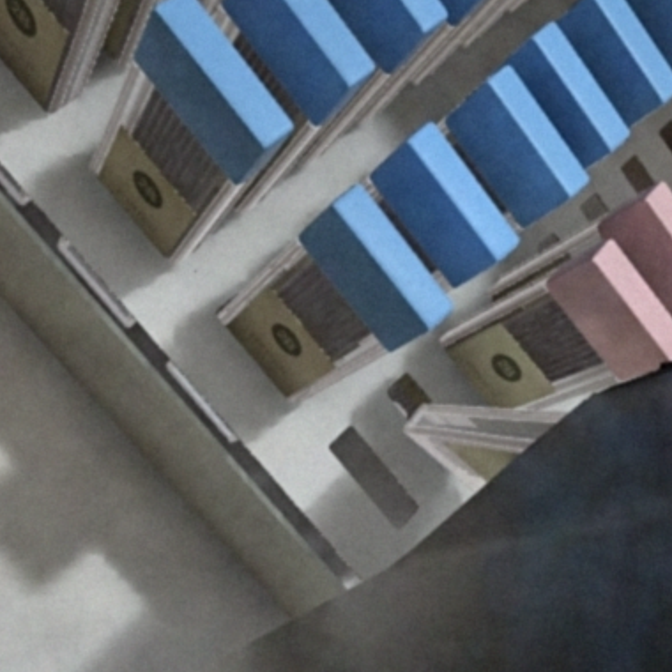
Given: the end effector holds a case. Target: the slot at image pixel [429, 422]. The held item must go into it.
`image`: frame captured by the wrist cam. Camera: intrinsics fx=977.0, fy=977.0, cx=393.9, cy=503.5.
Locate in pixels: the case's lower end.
(452, 452)
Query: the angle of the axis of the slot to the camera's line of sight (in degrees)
32°
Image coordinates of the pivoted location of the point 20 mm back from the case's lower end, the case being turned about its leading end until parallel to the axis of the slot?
(526, 428)
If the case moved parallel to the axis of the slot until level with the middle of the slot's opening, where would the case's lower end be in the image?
(433, 459)
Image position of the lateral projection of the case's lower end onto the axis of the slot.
(448, 415)
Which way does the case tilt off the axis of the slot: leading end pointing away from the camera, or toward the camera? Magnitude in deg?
away, 14°
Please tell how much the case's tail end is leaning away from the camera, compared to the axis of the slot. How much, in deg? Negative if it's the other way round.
-14
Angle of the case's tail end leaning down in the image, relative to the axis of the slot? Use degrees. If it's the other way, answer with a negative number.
9
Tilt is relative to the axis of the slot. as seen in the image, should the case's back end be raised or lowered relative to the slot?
it should be raised.
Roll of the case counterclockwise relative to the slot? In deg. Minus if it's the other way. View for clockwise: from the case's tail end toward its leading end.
11
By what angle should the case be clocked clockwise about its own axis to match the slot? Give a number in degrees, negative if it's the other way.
11
